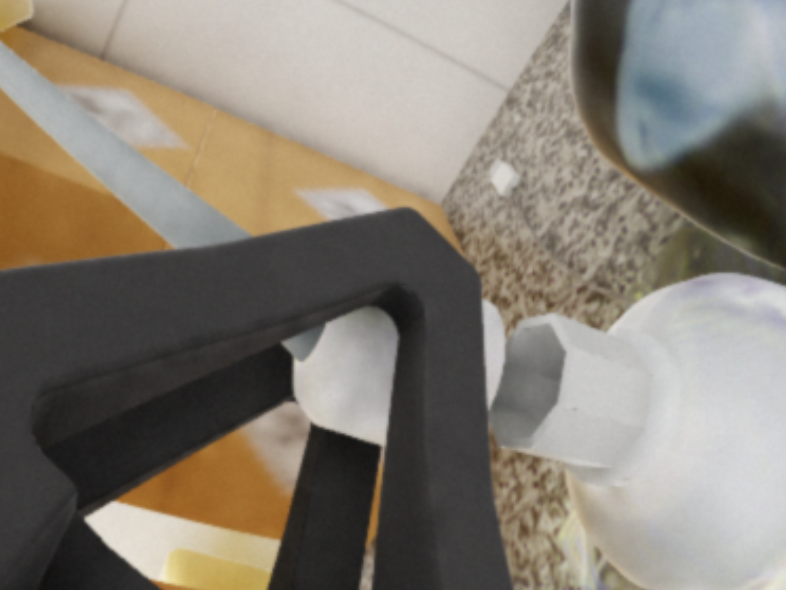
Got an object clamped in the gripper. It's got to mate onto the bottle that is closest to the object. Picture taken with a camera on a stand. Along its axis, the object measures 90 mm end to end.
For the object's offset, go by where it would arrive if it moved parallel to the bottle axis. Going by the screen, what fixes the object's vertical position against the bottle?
Bring it higher
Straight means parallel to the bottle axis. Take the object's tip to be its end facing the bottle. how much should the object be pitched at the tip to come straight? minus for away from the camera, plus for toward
+3°
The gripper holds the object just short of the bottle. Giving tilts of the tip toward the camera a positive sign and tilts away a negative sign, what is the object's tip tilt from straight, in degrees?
-3°
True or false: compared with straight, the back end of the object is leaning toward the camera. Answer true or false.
true
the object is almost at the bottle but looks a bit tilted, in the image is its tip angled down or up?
its tip is angled down.
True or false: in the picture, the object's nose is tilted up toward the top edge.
False
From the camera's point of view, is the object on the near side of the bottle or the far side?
The far side.
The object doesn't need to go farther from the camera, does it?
No, it doesn't.
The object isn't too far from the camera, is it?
Yes, it is.
